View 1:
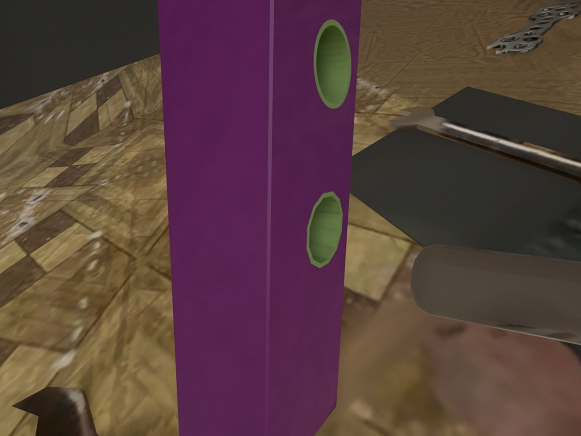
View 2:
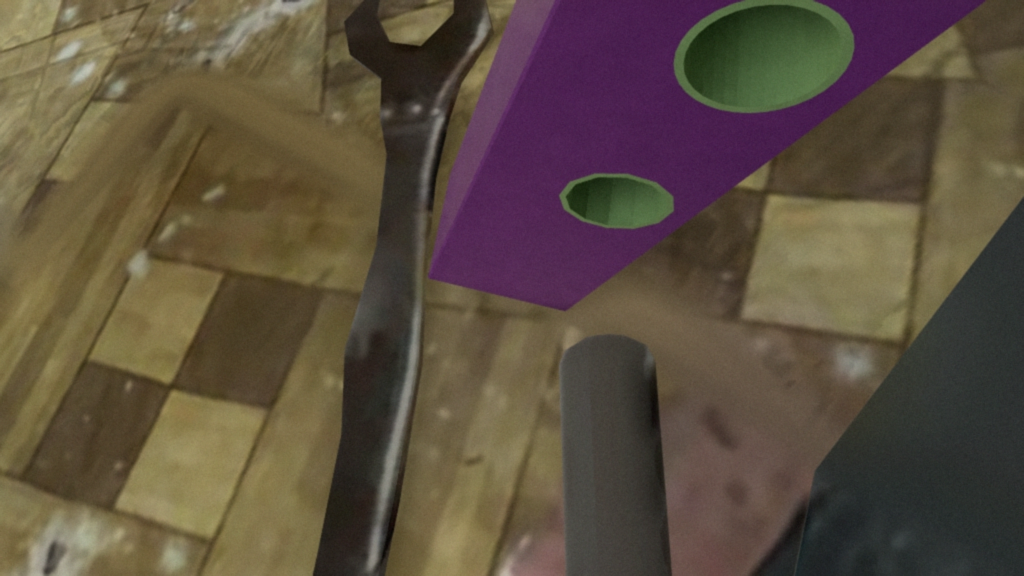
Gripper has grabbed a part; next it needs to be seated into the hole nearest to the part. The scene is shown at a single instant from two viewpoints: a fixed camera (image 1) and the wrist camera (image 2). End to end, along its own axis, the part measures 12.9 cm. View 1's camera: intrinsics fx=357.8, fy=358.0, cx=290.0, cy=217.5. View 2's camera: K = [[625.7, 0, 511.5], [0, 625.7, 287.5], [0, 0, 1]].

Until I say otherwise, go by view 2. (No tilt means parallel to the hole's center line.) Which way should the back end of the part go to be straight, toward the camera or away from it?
Toward the camera, by 4°.

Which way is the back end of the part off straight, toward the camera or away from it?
Away from the camera, by 4°.

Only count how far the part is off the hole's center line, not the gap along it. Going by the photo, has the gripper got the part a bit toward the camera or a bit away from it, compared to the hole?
A bit away from the camera, 11.5 mm.

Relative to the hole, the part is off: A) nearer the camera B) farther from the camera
B

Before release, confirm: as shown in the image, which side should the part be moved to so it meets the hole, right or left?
Left

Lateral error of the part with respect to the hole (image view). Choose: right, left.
Right

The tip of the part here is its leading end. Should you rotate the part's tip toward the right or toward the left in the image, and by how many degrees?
Toward the right, 9°
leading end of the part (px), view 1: (410, 275)
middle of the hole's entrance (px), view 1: (326, 229)
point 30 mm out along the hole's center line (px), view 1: (428, 248)
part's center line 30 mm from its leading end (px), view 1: (534, 296)
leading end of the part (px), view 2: (606, 335)
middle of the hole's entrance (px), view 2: (616, 203)
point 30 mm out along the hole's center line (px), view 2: (600, 343)
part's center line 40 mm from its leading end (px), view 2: (616, 542)
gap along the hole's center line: 0.0250 m
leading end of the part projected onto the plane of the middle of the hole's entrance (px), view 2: (618, 228)
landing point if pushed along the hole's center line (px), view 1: (332, 257)
